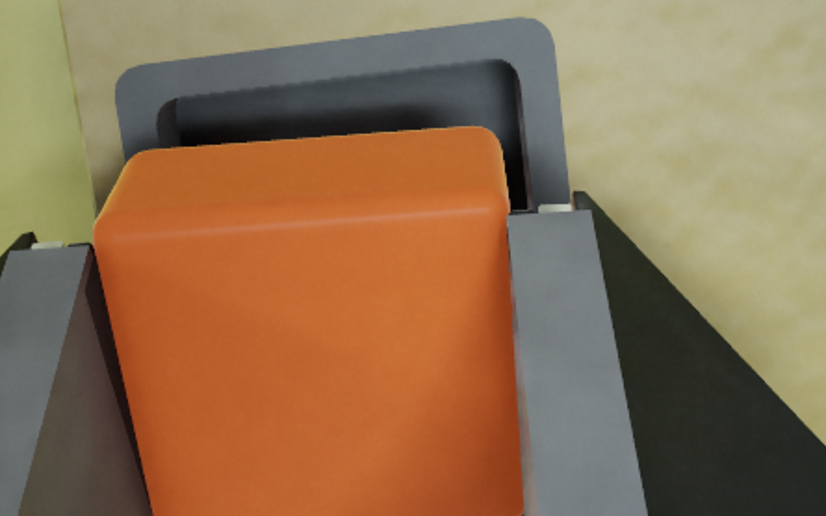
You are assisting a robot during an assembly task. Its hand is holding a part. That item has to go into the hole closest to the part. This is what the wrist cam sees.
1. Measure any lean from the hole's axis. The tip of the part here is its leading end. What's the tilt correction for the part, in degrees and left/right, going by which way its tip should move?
3° right
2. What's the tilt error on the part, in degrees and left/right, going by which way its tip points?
3° left
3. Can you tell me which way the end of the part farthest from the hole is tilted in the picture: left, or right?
Right
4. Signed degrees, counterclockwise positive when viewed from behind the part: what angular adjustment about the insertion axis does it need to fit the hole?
+2
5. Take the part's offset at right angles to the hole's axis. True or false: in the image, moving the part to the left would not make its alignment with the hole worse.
False
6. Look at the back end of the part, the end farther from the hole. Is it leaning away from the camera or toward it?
Away
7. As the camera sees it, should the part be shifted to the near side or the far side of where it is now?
the near side
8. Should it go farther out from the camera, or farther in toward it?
Farther in toward the camera, 1.7 mm.
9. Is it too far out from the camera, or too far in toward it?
Too far out from the camera, 1.7 mm.
